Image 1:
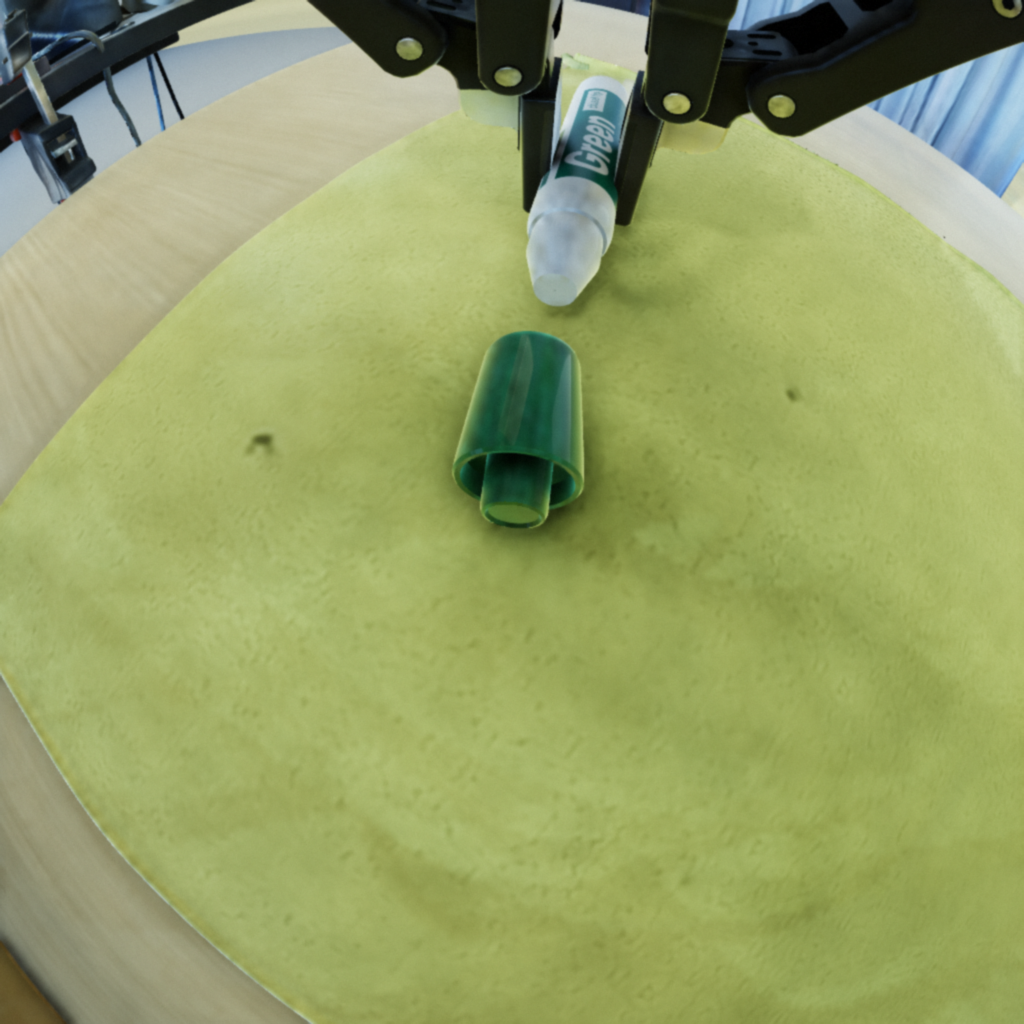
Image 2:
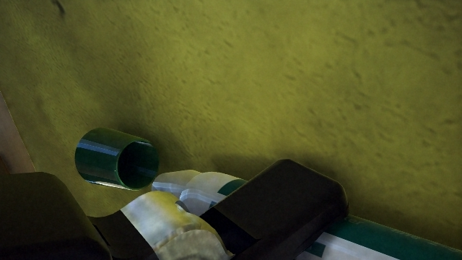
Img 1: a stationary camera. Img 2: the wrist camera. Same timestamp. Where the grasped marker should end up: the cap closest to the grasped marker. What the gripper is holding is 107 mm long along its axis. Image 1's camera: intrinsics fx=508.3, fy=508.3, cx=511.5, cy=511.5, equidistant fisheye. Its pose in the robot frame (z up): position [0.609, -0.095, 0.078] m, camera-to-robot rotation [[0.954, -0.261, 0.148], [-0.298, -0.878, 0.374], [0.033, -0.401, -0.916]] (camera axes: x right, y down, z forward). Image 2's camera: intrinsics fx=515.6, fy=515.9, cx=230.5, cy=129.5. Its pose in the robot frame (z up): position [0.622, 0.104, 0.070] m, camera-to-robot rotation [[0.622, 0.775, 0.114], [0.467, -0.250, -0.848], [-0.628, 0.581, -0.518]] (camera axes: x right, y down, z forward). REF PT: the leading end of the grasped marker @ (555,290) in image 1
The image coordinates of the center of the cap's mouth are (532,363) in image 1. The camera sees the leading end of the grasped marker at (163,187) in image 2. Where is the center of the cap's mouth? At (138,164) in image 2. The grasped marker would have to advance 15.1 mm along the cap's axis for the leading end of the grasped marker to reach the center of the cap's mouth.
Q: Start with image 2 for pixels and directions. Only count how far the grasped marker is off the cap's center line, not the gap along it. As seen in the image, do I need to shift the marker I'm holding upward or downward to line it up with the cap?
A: upward

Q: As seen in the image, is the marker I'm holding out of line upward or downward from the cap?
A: downward
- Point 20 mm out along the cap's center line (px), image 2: (179,174)
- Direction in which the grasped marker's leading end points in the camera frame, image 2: [-0.70, -0.17, 0.69]
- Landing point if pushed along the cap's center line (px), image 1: (549,350)
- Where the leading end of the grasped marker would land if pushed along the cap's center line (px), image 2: (133,178)
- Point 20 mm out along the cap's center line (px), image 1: (541,287)
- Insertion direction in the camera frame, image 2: [-0.68, -0.08, 0.73]
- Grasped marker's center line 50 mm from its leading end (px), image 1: (585,167)
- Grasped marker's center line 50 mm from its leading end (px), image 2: (306,244)
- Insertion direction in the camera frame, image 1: [-0.12, 0.91, -0.41]

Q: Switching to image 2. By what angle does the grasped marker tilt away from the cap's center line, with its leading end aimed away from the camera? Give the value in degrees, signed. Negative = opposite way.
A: -3
